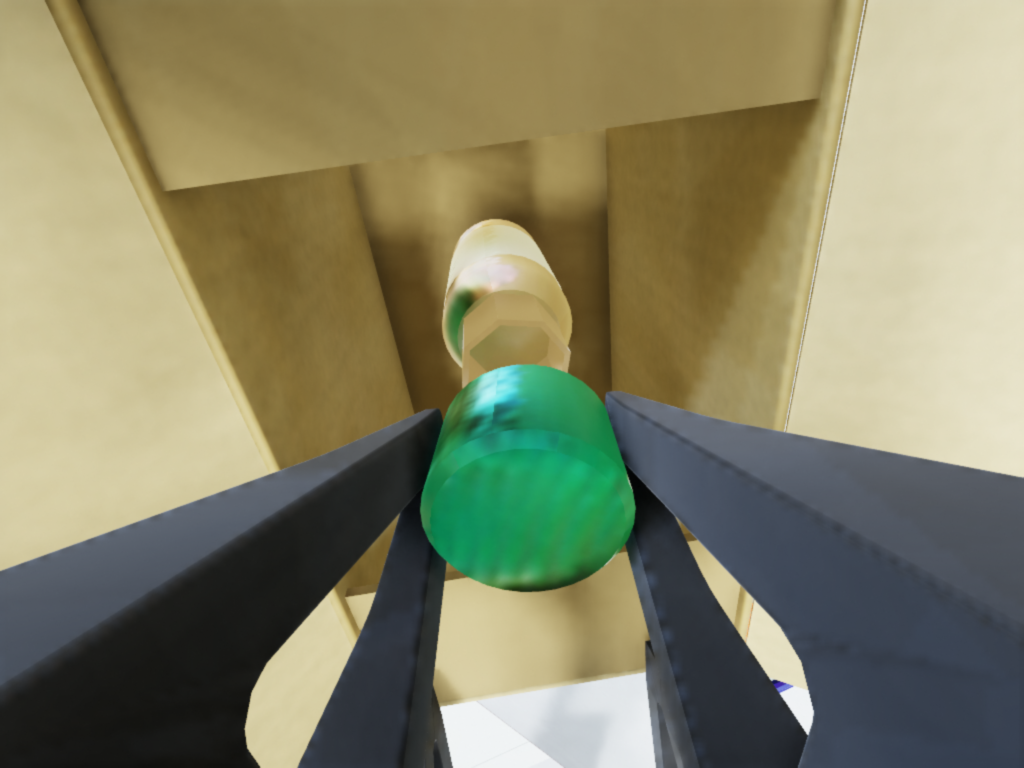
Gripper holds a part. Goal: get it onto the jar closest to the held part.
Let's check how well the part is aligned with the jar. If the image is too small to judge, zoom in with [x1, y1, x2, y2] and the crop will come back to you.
[390, 230, 720, 560]
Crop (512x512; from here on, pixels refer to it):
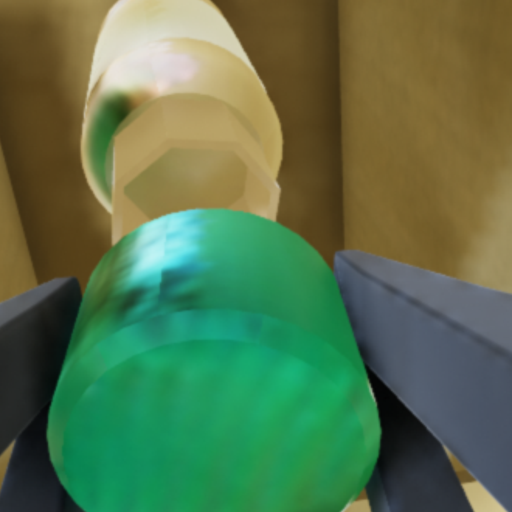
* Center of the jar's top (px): (195, 217)
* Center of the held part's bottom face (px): (212, 324)
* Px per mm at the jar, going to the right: 6.6
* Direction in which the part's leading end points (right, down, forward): [0.01, -0.45, 0.89]

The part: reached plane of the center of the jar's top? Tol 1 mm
No
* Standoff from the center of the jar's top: 0.0258 m
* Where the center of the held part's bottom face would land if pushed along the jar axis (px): (192, 228)

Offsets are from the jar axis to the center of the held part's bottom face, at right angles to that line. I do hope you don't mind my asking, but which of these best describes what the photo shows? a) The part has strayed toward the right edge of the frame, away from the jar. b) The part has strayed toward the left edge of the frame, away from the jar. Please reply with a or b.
b

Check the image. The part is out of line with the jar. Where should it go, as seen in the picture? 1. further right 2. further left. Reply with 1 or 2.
1

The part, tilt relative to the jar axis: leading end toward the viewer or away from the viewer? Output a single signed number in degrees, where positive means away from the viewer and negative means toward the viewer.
+2.2

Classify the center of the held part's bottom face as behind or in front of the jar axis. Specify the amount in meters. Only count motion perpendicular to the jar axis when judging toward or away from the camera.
Behind, 0.0017 m

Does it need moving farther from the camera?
No.

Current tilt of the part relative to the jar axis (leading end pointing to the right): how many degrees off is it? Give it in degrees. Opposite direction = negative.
+5.2

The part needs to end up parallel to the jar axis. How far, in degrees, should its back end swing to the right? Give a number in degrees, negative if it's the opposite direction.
+5.2
